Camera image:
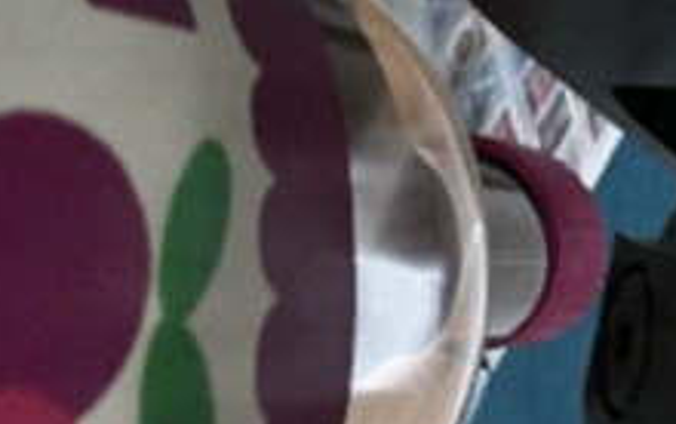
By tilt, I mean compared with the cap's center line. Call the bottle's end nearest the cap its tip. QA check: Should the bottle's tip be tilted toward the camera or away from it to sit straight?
The tip should be tilted 2° toward the camera.
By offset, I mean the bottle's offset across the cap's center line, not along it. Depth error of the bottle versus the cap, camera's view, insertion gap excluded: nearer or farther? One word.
nearer
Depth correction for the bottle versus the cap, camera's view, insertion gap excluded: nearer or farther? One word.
farther
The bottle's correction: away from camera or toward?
Away from the camera.
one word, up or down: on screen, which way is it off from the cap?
down
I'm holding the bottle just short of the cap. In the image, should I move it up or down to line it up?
up
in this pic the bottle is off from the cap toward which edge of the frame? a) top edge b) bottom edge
b
